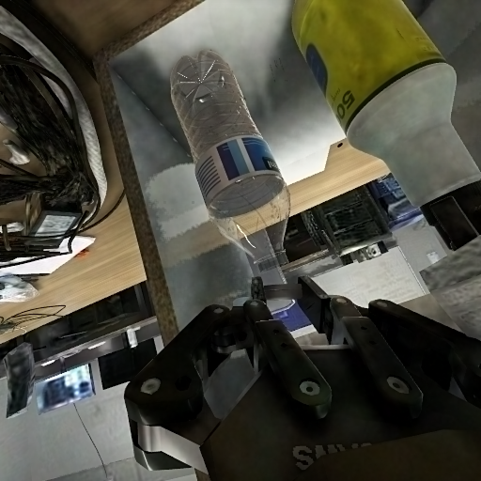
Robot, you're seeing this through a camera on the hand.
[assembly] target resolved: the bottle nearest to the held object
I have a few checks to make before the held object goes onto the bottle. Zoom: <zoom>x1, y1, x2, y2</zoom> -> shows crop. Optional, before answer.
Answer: <zoom>230, 230, 330, 330</zoom>
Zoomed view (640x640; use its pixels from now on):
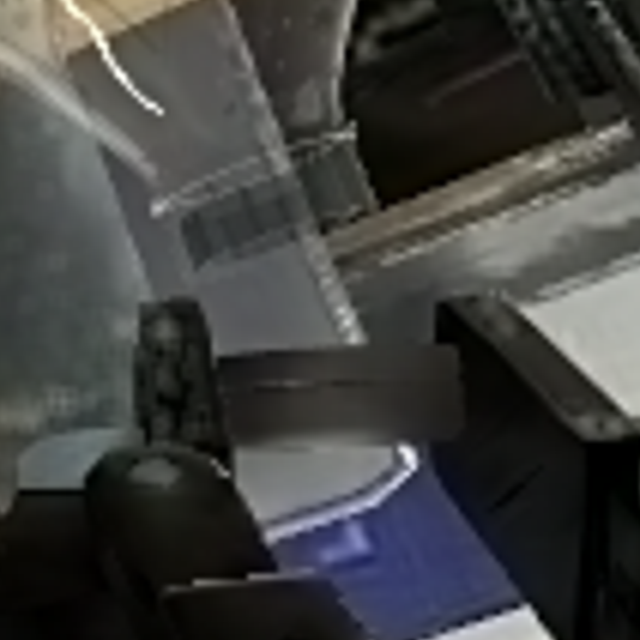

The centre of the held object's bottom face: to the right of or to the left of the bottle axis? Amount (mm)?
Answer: Right, 0.6 mm

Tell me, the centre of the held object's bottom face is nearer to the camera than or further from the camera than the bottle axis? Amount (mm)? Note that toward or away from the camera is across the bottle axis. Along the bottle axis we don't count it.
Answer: Can't tell exactly from this view: somewhere between 28.0 mm nearer and 1.0 mm further. I'd look again from closer, or from another side.

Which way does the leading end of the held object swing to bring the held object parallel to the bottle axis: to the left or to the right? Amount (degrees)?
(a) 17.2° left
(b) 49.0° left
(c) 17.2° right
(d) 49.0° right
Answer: a

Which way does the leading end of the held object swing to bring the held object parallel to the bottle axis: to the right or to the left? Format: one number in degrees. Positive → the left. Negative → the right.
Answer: 17.2
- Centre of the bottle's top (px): (279, 239)
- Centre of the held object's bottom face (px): (329, 352)
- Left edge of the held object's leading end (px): (204, 359)
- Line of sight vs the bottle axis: 84.3°
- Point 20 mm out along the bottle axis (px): (344, 405)
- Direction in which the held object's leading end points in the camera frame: [-0.05, -0.97, 0.23]
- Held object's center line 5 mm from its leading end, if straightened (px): (347, 397)
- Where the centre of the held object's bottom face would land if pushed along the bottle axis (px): (279, 226)
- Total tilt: 17.2°
